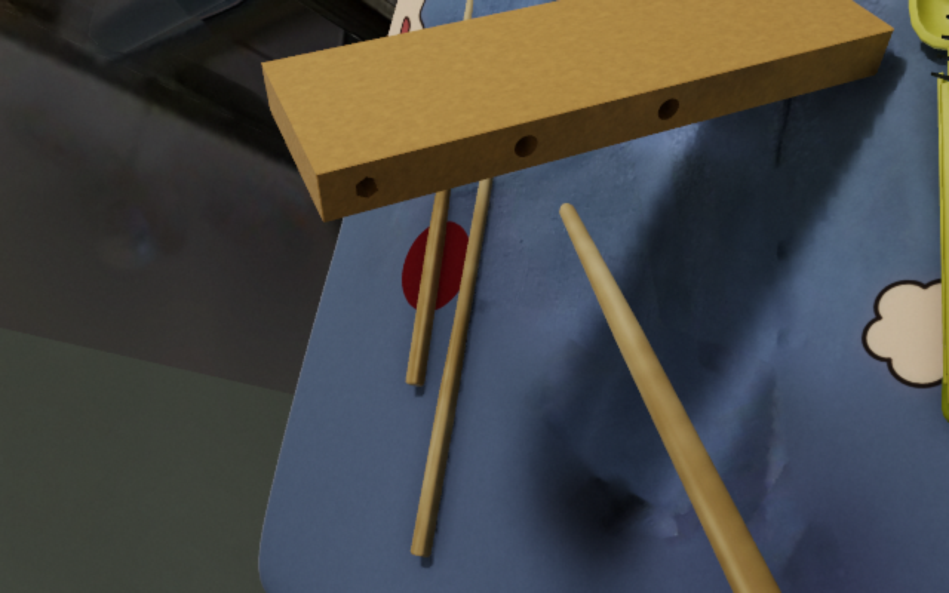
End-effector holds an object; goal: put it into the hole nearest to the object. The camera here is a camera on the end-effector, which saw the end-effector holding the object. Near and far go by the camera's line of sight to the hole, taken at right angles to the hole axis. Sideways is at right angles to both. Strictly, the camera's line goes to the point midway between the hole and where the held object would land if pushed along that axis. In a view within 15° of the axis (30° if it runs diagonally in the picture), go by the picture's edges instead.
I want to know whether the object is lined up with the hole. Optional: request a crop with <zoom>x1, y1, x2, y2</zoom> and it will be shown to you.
<zoom>430, 100, 620, 290</zoom>
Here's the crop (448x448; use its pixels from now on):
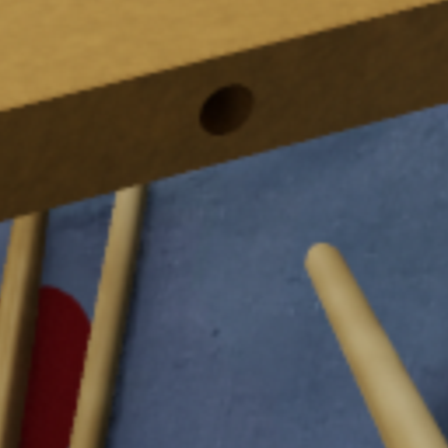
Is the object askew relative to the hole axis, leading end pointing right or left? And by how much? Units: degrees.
Right, 6°
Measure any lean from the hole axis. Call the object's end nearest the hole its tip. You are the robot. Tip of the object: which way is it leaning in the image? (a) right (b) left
a
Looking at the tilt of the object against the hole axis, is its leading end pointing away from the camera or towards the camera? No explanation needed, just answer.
Away
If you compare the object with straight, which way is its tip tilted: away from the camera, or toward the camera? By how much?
Away from the camera, 15 degrees
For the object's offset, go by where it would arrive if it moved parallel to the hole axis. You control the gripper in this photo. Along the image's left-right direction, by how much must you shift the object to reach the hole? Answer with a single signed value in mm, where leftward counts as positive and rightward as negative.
-1.7 mm
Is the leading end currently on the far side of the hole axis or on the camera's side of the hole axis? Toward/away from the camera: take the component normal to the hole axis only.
Camera's side
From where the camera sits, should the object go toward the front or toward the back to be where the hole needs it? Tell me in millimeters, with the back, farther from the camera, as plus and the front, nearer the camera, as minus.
+5.0 mm
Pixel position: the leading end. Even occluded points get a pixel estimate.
[320, 254]
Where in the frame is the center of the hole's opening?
[226, 110]
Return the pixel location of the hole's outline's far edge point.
[239, 126]
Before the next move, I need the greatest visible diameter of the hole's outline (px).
61 px
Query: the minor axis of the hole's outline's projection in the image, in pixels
43 px
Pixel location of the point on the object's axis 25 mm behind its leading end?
[386, 387]
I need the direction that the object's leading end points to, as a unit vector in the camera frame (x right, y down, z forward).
[-0.17, -0.59, 0.79]
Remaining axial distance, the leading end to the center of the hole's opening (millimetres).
30.8 mm
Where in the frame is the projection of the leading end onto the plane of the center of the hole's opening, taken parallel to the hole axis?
[195, 95]
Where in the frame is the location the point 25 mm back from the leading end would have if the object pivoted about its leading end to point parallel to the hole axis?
[438, 406]
